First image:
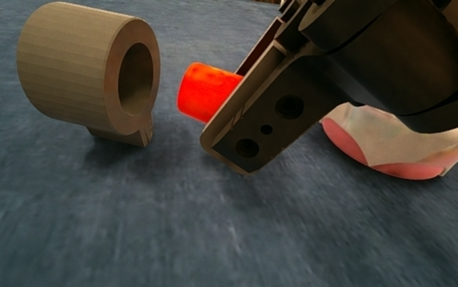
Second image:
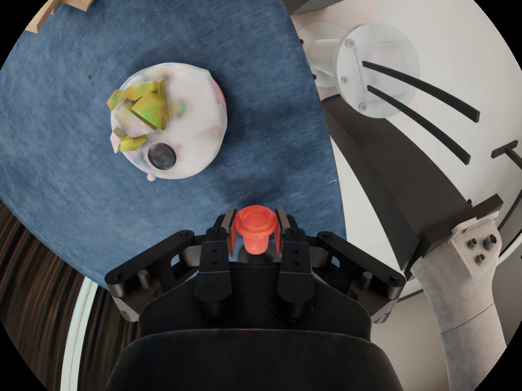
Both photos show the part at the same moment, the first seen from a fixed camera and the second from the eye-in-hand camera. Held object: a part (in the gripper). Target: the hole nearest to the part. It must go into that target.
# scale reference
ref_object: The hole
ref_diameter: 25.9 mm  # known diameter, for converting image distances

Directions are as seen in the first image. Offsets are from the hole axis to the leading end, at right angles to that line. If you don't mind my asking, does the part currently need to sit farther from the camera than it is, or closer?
closer
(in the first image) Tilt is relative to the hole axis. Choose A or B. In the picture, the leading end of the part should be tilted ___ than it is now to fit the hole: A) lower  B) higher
A
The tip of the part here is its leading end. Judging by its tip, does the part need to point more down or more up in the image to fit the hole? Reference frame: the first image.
down
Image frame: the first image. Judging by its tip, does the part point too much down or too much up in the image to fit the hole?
up
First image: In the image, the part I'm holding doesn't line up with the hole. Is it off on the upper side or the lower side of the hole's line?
upper
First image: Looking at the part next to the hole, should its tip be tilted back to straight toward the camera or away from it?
Its tip should be tilted back away from the camera.
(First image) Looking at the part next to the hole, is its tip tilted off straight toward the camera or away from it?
Its tip is tilted off toward the camera.
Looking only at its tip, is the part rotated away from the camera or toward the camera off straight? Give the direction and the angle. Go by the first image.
Toward the camera, 4°
